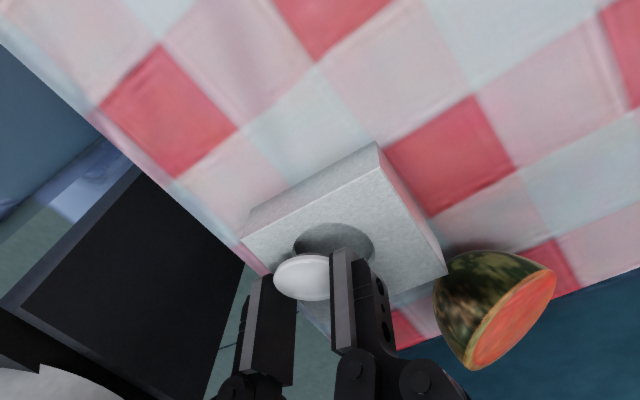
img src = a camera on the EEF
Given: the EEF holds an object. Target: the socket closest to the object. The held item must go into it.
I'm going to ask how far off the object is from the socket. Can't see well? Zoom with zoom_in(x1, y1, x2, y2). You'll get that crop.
zoom_in(190, 150, 430, 390)
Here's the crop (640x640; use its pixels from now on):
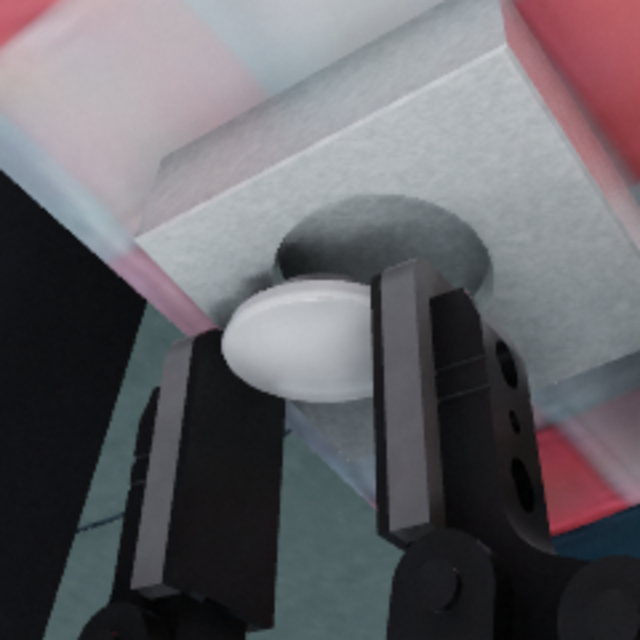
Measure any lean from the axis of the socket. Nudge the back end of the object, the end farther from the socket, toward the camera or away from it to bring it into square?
Toward the camera
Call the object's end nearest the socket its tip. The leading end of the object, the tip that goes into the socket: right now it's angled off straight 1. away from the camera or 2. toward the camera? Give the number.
2
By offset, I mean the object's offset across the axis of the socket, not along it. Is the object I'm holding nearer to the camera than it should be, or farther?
It's farther than it should be.
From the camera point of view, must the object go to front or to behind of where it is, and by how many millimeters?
To front, 4.0 mm
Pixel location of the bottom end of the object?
(324, 309)
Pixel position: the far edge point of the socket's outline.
(376, 360)
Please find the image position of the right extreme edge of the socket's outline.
(493, 289)
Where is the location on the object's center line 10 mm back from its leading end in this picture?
(323, 368)
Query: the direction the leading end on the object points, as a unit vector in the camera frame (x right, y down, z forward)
[0.00, -0.73, 0.68]
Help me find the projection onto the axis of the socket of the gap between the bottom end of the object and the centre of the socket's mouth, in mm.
2.5
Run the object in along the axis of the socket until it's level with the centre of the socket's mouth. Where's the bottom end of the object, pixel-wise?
(325, 298)
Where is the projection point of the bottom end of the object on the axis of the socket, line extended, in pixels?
(382, 293)
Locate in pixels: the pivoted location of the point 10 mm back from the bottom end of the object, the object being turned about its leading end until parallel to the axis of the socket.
(319, 358)
